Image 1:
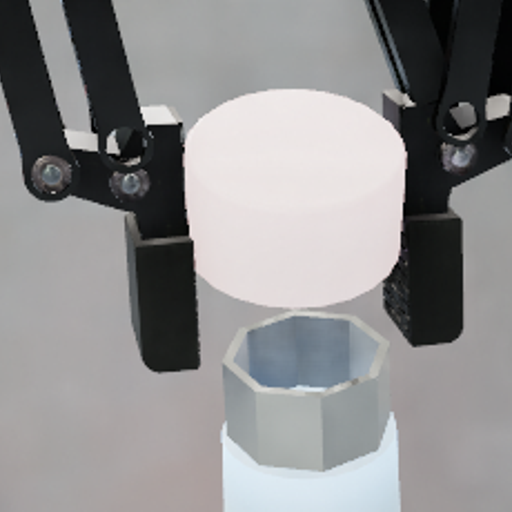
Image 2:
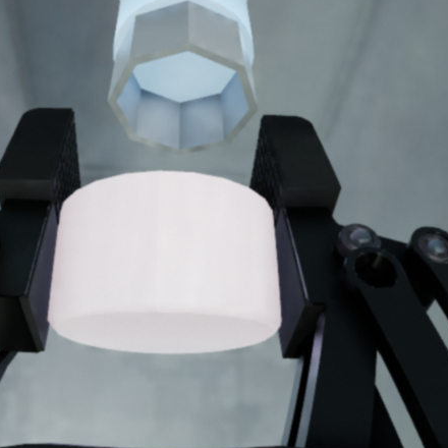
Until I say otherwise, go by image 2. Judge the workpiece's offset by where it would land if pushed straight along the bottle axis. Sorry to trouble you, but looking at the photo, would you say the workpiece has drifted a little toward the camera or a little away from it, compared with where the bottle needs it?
away

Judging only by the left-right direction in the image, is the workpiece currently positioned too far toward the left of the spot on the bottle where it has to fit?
Yes

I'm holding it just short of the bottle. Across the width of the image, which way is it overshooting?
To the left.

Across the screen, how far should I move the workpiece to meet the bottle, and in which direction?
2 mm to the right

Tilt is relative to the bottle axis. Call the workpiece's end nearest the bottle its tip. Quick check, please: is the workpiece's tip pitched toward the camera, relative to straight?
Yes

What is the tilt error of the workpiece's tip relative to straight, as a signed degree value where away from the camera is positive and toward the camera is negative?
-9.0°
